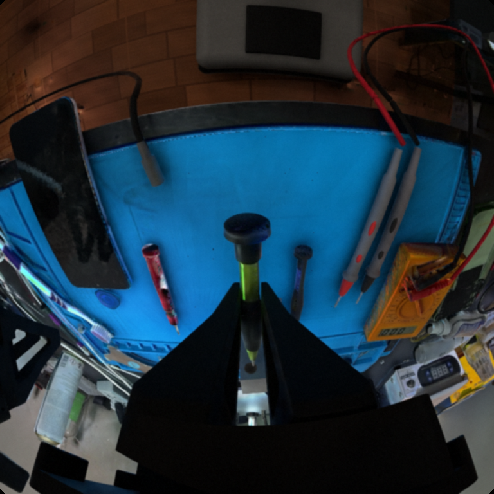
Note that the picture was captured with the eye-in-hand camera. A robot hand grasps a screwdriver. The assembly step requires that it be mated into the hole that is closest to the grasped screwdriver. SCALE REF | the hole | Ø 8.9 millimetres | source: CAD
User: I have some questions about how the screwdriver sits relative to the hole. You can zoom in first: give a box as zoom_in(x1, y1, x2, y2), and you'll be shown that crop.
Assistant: zoom_in(200, 310, 300, 410)
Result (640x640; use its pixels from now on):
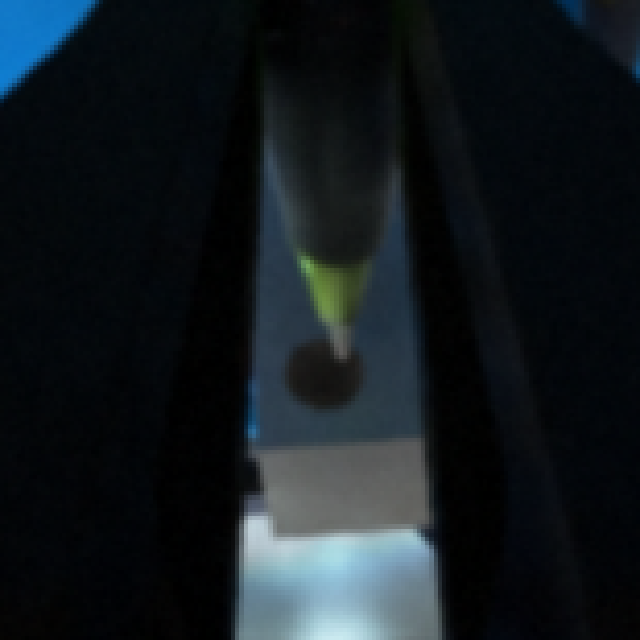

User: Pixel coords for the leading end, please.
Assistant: (342, 356)

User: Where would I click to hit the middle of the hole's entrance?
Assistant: (324, 373)

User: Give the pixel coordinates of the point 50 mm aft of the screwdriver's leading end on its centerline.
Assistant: (329, 86)

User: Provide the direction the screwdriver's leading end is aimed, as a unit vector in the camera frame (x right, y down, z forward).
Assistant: [0.04, 0.82, 0.57]

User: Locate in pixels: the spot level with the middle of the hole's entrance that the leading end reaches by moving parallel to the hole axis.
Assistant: (343, 368)

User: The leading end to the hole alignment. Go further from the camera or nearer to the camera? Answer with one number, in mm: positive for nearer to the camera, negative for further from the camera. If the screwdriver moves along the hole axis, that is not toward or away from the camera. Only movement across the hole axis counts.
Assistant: 0.4

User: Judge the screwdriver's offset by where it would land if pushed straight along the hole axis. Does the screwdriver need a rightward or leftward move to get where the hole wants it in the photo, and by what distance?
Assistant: Leftward, 2.1 mm

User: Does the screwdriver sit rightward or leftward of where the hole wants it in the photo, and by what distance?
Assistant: Rightward, 2.1 mm

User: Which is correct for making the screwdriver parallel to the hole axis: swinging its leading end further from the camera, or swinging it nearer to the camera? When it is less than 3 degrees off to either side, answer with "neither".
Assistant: neither
